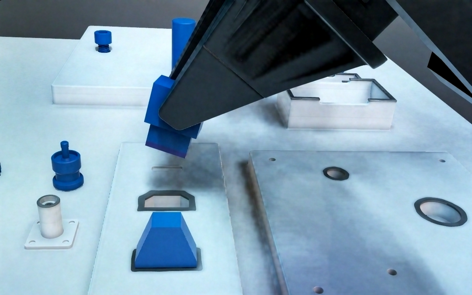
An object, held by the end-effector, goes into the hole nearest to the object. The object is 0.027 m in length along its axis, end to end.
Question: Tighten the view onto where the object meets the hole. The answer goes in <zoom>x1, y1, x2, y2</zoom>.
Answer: <zoom>110, 110, 240, 240</zoom>
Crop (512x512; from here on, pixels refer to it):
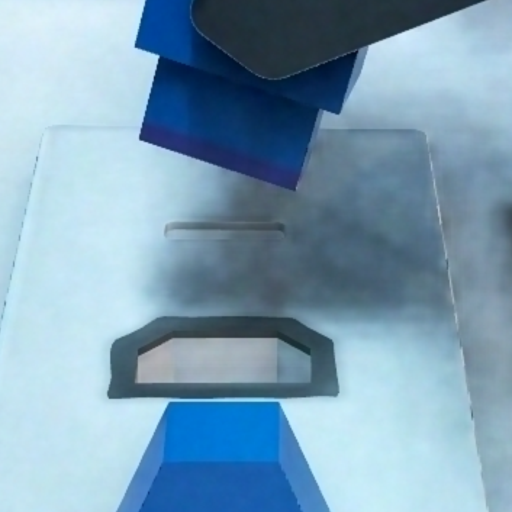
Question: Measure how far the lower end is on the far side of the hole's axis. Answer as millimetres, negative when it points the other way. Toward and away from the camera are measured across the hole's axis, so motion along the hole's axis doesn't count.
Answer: 2
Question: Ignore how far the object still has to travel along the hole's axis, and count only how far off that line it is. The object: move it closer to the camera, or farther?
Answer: Closer
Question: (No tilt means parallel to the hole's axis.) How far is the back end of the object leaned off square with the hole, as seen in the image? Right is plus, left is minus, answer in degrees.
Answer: 13°
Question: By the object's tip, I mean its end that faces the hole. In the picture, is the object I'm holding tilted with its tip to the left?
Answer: Yes
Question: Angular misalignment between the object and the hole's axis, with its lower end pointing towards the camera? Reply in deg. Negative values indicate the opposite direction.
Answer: 0
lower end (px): (226, 150)
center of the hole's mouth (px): (224, 356)
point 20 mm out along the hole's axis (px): (225, 192)
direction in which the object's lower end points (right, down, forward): [-0.29, 0.86, 0.41]
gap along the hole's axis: 24 mm
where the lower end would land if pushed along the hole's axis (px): (225, 345)
